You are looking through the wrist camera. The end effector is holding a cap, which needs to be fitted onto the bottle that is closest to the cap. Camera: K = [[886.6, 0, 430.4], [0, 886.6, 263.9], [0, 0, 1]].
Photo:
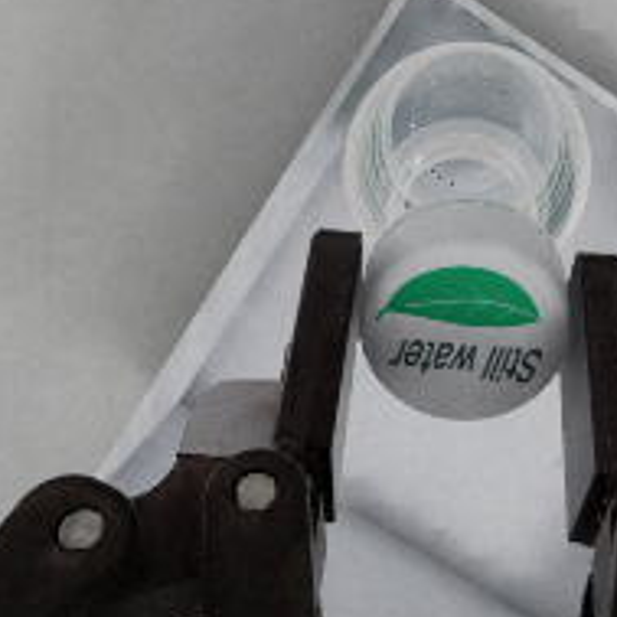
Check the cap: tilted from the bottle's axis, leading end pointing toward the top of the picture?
yes
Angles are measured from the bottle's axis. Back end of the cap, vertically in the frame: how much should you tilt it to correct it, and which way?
11°, up
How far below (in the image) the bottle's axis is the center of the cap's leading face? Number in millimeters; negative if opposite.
9.6
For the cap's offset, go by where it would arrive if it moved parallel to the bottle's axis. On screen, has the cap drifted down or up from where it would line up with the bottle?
Down
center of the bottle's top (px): (460, 223)
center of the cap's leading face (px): (464, 287)
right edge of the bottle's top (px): (538, 223)
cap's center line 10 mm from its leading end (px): (464, 316)
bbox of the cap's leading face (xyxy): [364, 193, 565, 373]
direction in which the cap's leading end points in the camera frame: [0.03, -0.42, 0.91]
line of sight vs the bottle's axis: 11 deg
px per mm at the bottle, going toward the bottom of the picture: 5.9
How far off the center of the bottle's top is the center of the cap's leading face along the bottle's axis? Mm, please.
Hard to tell when looking along the axis: probably 0 to 12 mm. A side view would settle it.
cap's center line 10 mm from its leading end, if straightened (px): (463, 304)
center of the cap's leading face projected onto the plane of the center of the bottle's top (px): (464, 279)
